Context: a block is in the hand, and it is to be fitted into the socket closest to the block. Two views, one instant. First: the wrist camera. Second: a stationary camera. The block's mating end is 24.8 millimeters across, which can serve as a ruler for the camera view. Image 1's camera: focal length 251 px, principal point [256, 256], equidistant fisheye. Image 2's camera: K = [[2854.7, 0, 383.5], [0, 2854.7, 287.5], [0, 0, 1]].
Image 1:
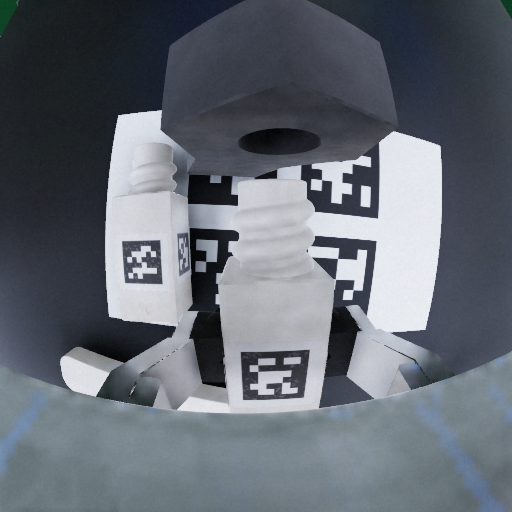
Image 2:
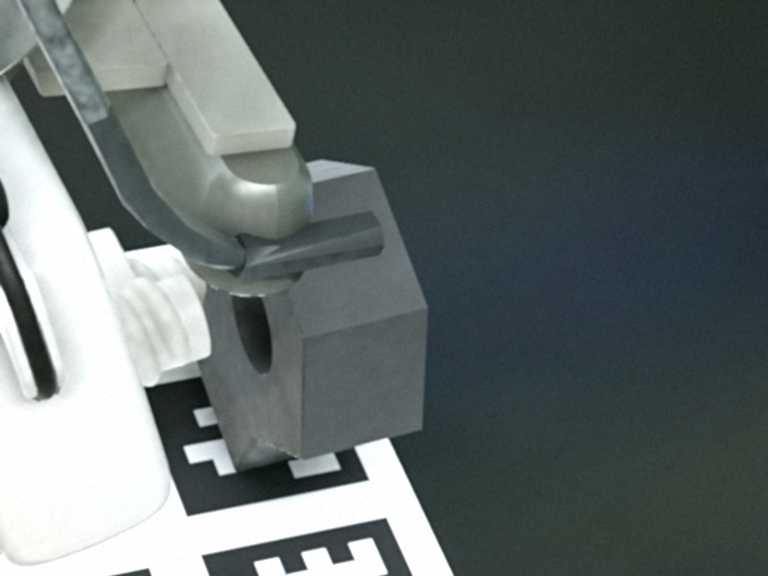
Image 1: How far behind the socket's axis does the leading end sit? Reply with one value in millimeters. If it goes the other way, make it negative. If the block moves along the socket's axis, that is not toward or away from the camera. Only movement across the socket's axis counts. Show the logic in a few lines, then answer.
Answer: Image 1: leading end at [272, 181], socket at [279, 143]
Image 2: leading end at [195, 315], socket at [251, 321]
Let g be the gap along the axis, d the offset away from image 1's camera, and s the offset to the right in image 1
s ≈ -2.7 mm
In image 1 it looks 11.0 mm out along the axis: 0.95 g + 0.32 d + 0.01 s = 11.0
In image 2 it looks -4.5 mm across the axis (down is positive): 0.78 d + 0.63 s = -4.5
Solving: g = 12.8 mm, d = -3.6 mm
So: -3.6

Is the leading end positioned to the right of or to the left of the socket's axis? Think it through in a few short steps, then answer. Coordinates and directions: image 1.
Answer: Leading end at [272, 181], socket at [279, 143]
Gap along the axis ≈ 12.9 mm
Pushed straight in, it lands at [270, 139]
Its miss has a component of 8.7 px to the left
Scale that way ≈ 3.29 px/mm
Offset = 8.7 / 3.29 = 2.6 mm
So: Left

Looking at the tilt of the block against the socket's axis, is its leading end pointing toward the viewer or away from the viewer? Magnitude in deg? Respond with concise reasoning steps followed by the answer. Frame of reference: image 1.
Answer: Leading end at [272, 181]
50 mm back along its center line: [272, 336]
If it were straight, that would be at [274, 343]
The difference has a component of 6.9 px away from the viewer
At about 1.31 px/mm, that's 6.9 / 1.31 = 5.3 mm
Its rear end leans asin(5.3 / 50) = 6° that way, so its leading end points toward the viewer
So: Toward, 6°

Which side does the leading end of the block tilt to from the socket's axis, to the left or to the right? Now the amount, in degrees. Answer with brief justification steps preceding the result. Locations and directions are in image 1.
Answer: Leading end at [272, 181]
50 mm back along its center line: [272, 336]
If it were straight, that would be at [274, 343]
The difference has a component of 1.6 px to the left
At about 3.05 px/mm, that's 1.6 / 3.05 = 0.5 mm
Its rear end leans asin(0.5 / 50) = 1° that way, so its leading end points to the right
So: Right, 1°
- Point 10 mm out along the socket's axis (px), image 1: [280, 174]
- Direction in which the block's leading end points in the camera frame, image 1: [-0.02, -0.97, -0.22]
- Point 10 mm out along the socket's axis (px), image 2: [211, 331]
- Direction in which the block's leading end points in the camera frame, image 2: [0.92, -0.30, 0.26]
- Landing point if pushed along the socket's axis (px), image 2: [247, 302]
